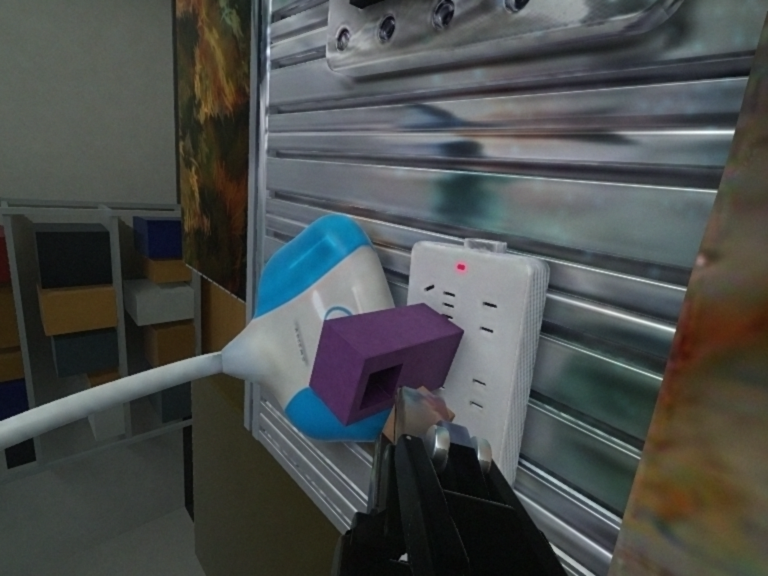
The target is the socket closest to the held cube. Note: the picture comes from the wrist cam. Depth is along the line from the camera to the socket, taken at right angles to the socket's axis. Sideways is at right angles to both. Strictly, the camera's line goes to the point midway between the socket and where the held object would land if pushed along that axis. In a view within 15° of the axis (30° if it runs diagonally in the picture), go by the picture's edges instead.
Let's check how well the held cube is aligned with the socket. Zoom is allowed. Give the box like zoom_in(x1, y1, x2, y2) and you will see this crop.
zoom_in(320, 360, 440, 480)
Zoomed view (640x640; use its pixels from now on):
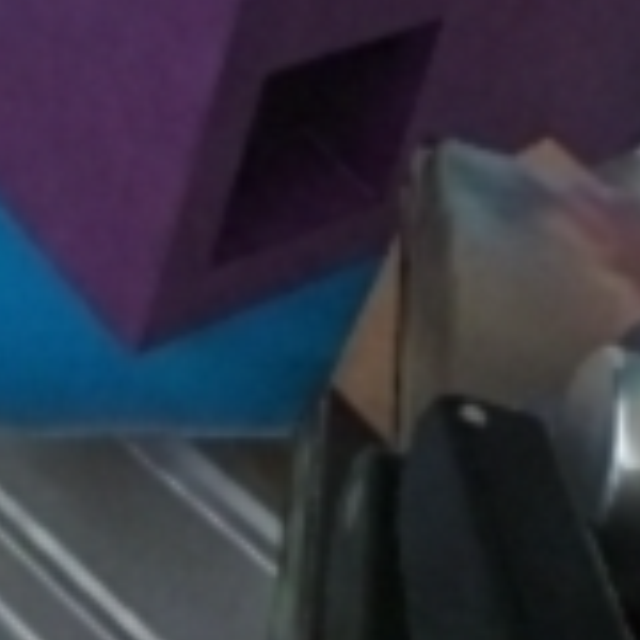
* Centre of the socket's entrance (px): (327, 142)
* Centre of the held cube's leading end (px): (440, 256)
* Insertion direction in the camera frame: [-0.64, -0.46, 0.62]
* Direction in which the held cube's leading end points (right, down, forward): [-0.68, -0.53, 0.51]
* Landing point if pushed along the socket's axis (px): (345, 164)
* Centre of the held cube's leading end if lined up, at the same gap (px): (424, 234)
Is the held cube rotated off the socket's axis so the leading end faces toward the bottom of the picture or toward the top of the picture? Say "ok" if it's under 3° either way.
ok
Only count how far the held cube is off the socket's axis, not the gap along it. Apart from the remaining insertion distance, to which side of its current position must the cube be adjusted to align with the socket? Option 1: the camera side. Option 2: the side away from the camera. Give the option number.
1
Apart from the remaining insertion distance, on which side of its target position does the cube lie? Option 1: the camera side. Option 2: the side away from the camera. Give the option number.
2
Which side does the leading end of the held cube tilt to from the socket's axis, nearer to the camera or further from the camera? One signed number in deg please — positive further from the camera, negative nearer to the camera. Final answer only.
-8
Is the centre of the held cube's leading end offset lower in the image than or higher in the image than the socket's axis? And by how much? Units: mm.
Lower, 0.4 mm
